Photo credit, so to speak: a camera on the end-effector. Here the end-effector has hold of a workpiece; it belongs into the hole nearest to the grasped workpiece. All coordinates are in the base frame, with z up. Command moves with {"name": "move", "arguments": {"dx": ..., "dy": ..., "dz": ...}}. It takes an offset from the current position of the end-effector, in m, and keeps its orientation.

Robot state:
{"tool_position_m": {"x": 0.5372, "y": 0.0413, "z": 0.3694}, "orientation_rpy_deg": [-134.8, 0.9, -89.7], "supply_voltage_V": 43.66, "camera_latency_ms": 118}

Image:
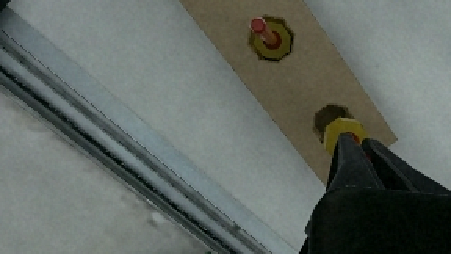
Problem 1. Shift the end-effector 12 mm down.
{"name": "move", "arguments": {"dx": 0.0000, "dy": 0.0000, "dz": -0.0120}}
